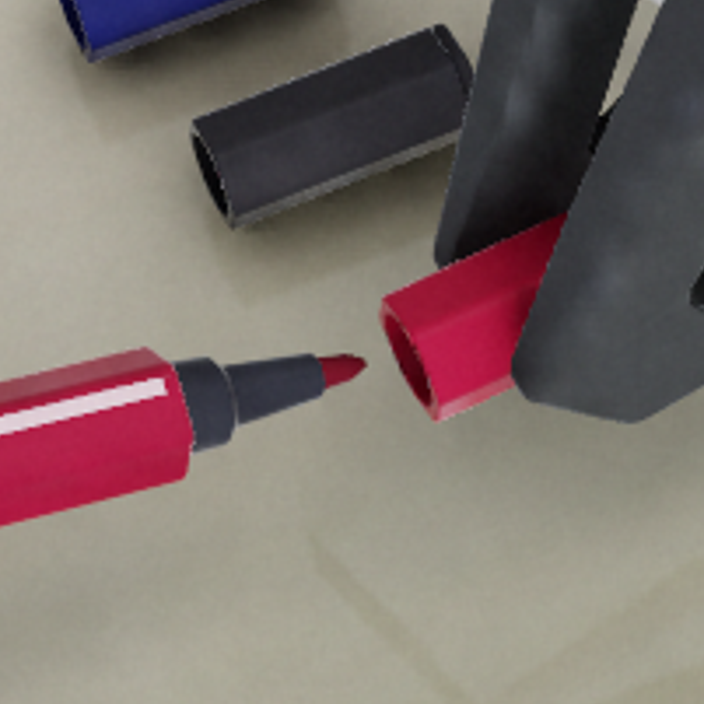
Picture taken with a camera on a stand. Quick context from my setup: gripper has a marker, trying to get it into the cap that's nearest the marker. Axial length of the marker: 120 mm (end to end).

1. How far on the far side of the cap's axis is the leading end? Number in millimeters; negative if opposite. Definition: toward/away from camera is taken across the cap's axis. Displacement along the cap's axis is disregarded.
1

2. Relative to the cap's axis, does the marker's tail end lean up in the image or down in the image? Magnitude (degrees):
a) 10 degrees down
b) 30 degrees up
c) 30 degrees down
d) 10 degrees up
d

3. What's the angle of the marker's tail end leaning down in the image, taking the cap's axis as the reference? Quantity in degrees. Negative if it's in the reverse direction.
-10

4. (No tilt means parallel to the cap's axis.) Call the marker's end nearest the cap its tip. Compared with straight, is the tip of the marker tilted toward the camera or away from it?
The tip is tilted 12° away from the camera.

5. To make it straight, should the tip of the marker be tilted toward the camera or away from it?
The tip should be tilted 12° toward the camera.
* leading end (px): (366, 362)
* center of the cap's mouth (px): (408, 360)
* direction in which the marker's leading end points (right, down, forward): [0.88, -0.22, 0.41]
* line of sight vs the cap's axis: 79 degrees
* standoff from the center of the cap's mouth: 3 mm
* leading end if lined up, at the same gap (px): (375, 375)
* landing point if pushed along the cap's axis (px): (399, 346)
